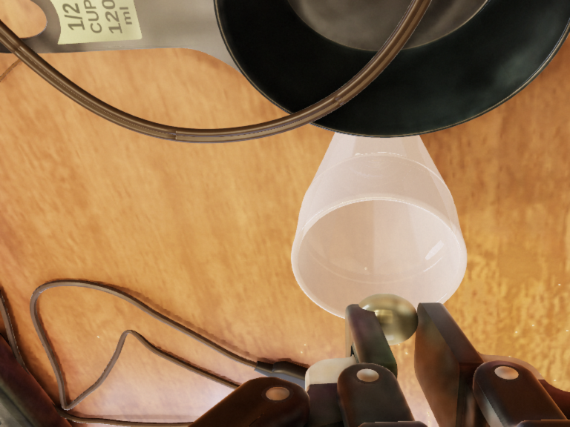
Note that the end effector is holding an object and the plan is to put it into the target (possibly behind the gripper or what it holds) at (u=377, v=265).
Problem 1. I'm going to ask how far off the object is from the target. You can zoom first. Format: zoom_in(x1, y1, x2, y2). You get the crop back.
zoom_in(180, 87, 520, 427)
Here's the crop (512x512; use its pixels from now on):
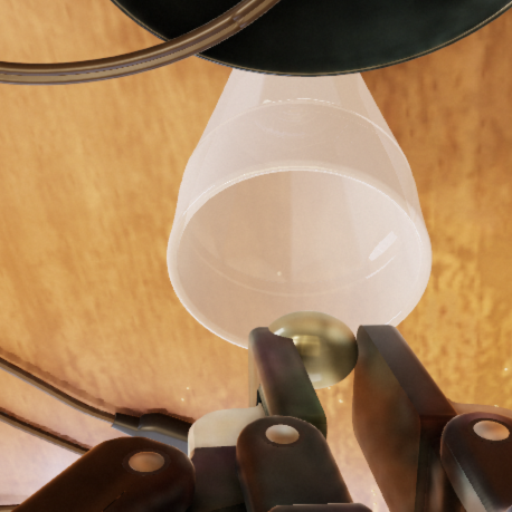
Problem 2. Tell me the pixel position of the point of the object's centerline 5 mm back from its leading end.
[308, 357]
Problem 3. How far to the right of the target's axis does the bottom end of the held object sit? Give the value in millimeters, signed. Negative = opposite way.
1.9
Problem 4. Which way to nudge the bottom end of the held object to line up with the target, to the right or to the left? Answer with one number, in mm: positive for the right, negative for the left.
-1.9
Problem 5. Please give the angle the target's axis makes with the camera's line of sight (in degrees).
42°
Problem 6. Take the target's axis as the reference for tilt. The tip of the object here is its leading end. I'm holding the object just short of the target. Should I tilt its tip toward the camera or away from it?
Away from the camera.
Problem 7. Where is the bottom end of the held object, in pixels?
[308, 335]
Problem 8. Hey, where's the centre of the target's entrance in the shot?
[297, 269]
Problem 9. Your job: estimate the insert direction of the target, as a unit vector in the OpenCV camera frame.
[0.11, -0.61, 0.79]
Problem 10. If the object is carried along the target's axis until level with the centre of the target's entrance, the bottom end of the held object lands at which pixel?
[307, 271]
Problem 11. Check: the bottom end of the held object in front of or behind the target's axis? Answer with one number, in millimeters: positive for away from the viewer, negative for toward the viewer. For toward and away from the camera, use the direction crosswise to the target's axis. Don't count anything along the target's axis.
0.6
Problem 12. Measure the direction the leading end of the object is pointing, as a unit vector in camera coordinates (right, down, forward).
[0.13, -0.66, 0.74]
